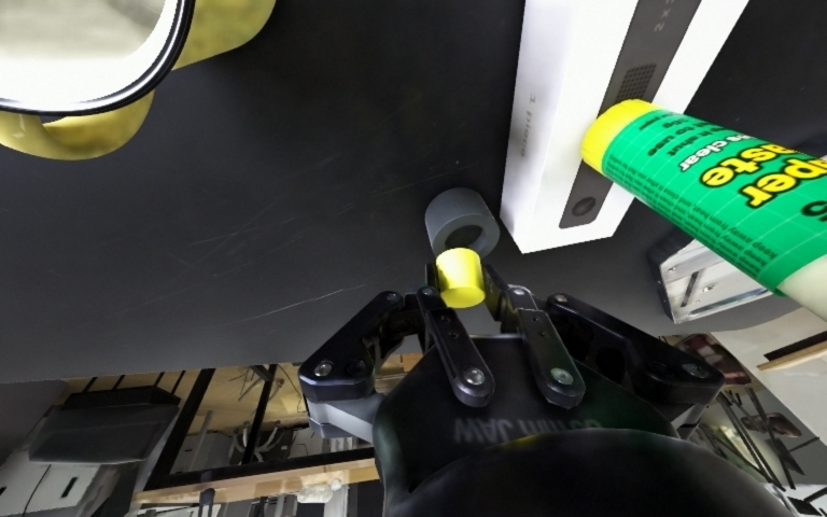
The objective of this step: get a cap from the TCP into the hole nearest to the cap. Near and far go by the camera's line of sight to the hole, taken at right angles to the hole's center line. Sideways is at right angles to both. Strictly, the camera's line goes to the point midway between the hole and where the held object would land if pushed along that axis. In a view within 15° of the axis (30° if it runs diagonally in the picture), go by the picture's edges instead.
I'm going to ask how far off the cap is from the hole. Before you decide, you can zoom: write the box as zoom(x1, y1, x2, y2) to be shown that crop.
zoom(390, 200, 520, 330)
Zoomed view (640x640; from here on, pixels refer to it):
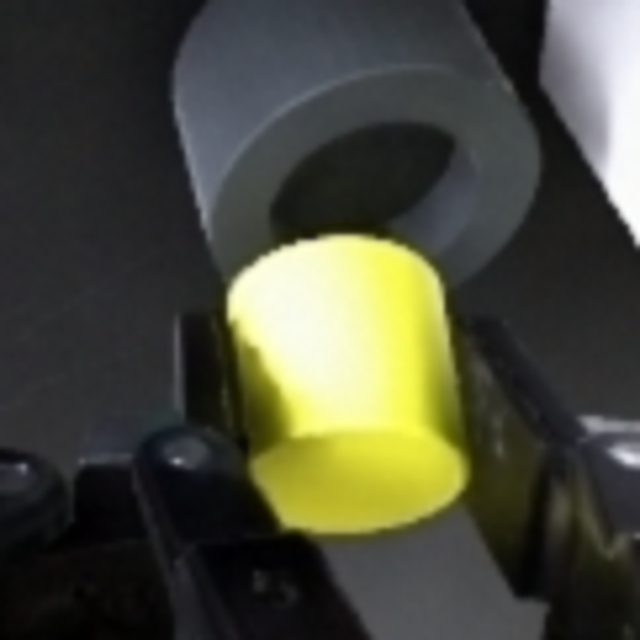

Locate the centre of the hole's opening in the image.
(374, 208)

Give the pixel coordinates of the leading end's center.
(332, 302)

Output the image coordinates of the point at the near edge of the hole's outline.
(348, 132)

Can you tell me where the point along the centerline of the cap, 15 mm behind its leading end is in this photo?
(342, 392)

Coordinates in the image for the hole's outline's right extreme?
(479, 169)

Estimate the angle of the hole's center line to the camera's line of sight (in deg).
46°

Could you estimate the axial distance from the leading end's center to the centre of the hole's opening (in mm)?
10.6 mm

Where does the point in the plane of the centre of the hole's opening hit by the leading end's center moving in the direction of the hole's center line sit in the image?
(315, 252)

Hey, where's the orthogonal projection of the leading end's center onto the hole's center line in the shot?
(394, 259)

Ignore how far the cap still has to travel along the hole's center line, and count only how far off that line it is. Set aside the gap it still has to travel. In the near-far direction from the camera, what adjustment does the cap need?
Move it nearer the camera.

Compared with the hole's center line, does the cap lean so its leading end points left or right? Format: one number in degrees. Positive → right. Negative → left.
10

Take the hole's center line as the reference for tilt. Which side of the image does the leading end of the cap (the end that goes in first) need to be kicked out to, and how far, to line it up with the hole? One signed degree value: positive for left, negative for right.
10°
